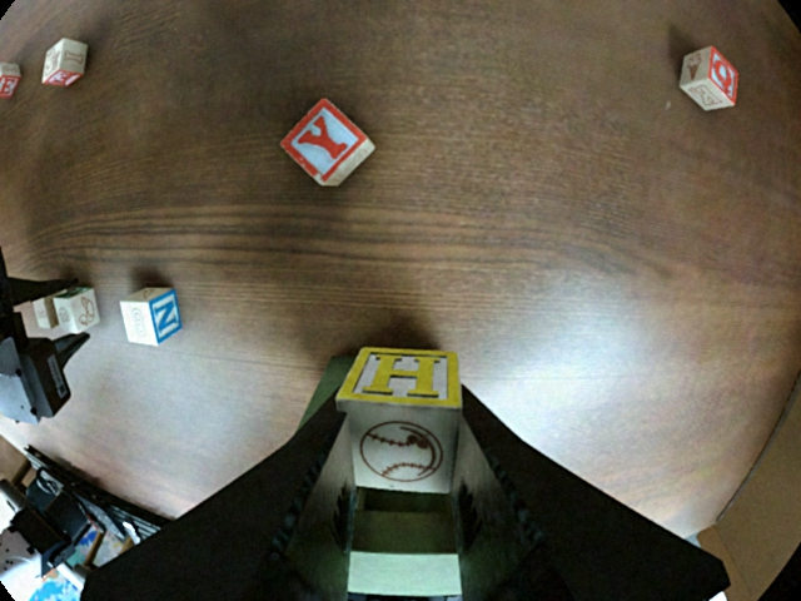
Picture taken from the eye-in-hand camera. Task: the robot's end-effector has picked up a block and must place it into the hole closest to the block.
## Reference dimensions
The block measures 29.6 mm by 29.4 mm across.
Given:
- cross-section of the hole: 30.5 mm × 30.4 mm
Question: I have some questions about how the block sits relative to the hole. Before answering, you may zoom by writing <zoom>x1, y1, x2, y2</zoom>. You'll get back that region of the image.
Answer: <zoom>330, 330, 600, 600</zoom>
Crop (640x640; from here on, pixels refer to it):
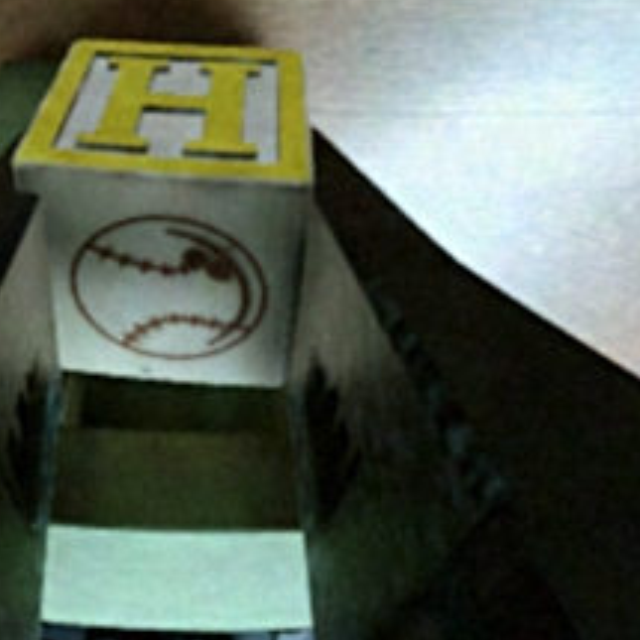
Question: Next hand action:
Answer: Twist the block 5 degrees counterclockwise, as seen from its tail end. Shift the block 0.77 cm away from the camera. Then guide it straight in.
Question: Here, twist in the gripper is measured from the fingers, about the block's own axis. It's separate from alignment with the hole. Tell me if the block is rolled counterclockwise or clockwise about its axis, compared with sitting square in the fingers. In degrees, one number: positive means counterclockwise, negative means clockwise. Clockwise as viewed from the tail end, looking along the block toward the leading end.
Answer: -8
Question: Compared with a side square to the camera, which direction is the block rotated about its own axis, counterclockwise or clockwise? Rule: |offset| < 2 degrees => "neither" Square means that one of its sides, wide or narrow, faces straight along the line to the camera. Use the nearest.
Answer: Clockwise
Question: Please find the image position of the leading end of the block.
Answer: (175, 298)
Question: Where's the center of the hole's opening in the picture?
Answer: (172, 354)
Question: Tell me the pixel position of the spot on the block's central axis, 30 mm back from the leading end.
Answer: (175, 101)
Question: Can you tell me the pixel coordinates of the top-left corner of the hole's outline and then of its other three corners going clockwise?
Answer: (84, 284), (267, 289), (279, 432), (58, 425)
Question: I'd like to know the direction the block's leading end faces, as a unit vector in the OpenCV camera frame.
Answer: [0.00, 0.96, 0.30]
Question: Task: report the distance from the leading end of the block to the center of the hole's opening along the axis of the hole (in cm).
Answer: 2.00 cm
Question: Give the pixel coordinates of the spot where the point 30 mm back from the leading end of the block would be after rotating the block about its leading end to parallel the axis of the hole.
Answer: (176, 103)
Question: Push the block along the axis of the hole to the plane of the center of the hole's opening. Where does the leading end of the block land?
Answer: (174, 392)
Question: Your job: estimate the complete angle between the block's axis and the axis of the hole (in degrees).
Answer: 1 degree
